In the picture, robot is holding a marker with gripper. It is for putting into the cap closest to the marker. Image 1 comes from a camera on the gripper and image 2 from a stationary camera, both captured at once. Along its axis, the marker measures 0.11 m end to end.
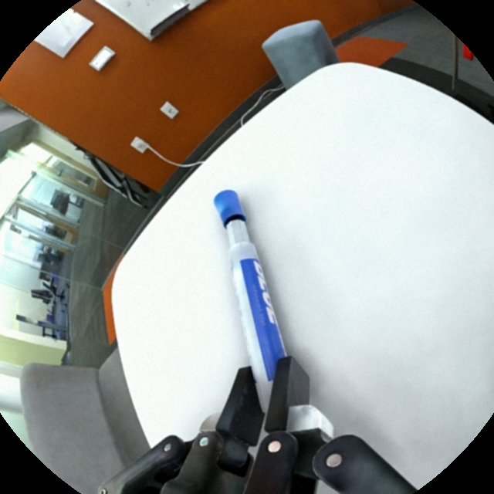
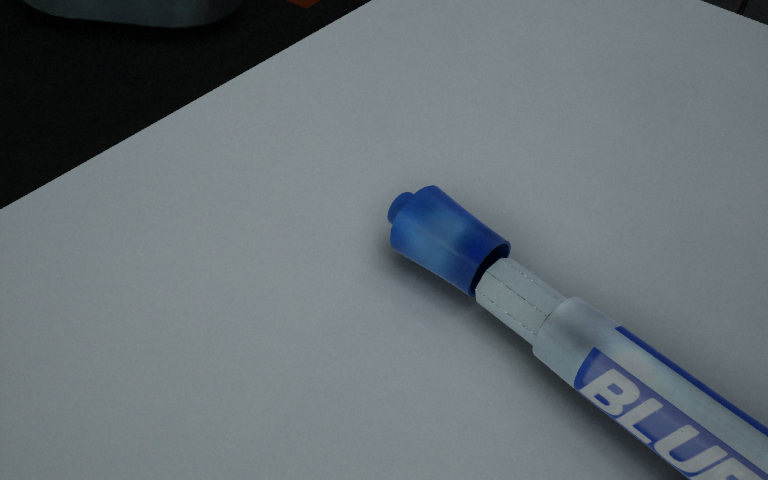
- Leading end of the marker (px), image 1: [235, 226]
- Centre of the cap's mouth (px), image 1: [234, 222]
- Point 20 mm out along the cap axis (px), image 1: [244, 245]
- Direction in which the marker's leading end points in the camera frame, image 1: [-0.21, -0.81, 0.54]
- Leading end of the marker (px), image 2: [493, 279]
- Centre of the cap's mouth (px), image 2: [489, 269]
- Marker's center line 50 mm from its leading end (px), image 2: [676, 416]
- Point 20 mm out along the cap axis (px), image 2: [559, 317]
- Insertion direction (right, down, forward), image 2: [-0.73, -0.52, 0.45]
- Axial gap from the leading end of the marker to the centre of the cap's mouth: 2.1 mm
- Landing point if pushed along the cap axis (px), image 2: [486, 274]
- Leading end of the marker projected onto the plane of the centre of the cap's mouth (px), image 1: [234, 223]
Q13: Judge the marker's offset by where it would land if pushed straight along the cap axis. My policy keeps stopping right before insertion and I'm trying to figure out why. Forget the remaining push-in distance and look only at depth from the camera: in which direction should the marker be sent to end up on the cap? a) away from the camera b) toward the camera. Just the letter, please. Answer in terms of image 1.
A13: b
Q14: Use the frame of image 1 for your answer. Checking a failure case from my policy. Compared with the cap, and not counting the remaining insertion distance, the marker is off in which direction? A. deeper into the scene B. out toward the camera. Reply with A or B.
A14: A
